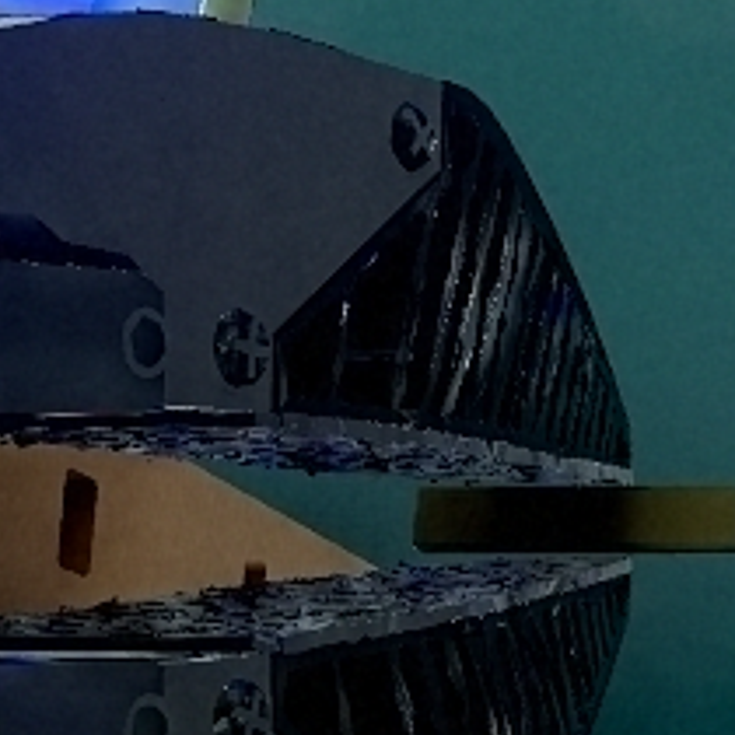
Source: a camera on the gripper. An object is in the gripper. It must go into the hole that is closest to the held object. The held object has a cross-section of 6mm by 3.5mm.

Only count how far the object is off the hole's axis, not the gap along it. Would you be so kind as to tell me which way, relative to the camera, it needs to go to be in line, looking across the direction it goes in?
Toward the camera
